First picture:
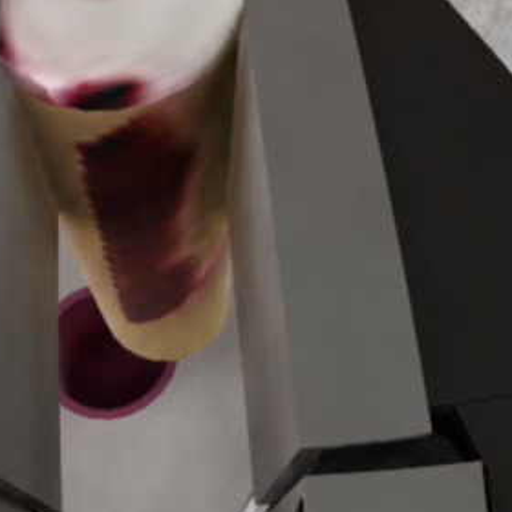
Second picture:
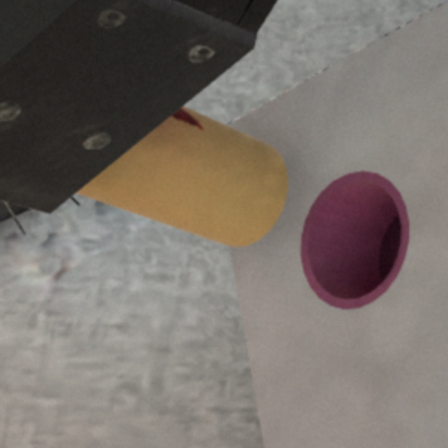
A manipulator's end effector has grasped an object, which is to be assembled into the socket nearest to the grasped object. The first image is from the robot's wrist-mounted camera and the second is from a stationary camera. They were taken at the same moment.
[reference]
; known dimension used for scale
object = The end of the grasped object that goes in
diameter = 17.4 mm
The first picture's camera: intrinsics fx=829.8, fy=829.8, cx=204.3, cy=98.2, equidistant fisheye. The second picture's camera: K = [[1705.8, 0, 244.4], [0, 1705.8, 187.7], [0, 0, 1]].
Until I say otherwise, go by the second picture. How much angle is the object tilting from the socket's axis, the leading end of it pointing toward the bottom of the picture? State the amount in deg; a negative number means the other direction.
5
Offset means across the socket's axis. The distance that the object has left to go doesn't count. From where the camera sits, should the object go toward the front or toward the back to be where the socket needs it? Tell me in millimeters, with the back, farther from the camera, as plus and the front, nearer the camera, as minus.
-9.8 mm
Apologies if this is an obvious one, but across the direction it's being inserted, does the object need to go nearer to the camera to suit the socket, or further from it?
nearer
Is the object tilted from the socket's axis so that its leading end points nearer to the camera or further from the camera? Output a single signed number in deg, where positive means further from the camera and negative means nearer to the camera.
1
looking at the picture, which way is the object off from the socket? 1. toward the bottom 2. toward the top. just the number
2
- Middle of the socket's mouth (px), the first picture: (106, 349)
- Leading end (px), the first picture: (165, 300)
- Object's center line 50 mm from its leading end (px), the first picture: (135, 125)
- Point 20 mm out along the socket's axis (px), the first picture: (87, 302)
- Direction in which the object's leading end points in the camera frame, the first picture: [0.01, 0.51, 0.86]
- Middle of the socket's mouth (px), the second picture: (353, 239)
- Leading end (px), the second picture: (246, 194)
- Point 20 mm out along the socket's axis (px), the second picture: (268, 219)
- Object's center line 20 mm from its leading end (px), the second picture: (159, 160)
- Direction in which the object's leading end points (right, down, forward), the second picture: [0.64, 0.25, 0.72]
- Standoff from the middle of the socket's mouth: 16.0 mm
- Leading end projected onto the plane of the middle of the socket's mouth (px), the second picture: (313, 210)
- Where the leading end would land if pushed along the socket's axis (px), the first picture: (172, 338)
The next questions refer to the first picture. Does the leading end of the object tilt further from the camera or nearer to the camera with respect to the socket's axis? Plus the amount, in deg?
Further, 5°
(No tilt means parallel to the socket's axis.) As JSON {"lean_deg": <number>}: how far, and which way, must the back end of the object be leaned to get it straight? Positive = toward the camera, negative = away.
{"lean_deg": -5}
